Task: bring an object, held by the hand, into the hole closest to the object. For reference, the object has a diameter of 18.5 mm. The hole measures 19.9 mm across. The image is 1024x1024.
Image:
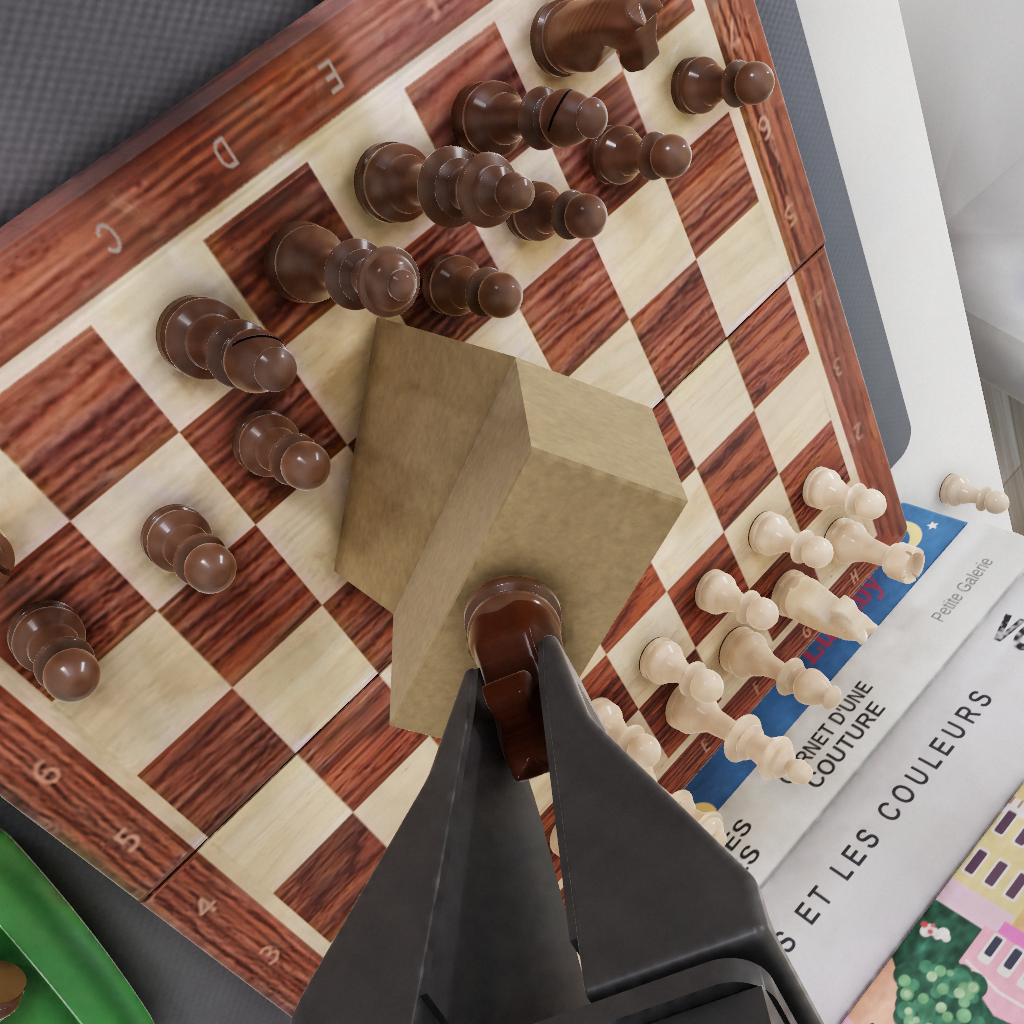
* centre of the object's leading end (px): [512, 613]
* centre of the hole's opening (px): [516, 639]
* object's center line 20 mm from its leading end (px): [520, 685]
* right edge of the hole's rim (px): [566, 633]
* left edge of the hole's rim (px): [466, 645]
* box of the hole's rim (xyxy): [466, 599, 566, 677]
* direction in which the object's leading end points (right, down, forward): [-0.07, -0.55, 0.83]
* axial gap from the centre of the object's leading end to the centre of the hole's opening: 2.5 mm
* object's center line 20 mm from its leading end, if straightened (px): [520, 685]
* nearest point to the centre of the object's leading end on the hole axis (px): [517, 647]
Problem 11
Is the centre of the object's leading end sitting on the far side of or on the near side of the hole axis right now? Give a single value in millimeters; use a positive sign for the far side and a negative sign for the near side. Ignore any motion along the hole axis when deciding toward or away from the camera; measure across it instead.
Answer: -8.7
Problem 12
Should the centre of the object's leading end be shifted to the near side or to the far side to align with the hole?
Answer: far side
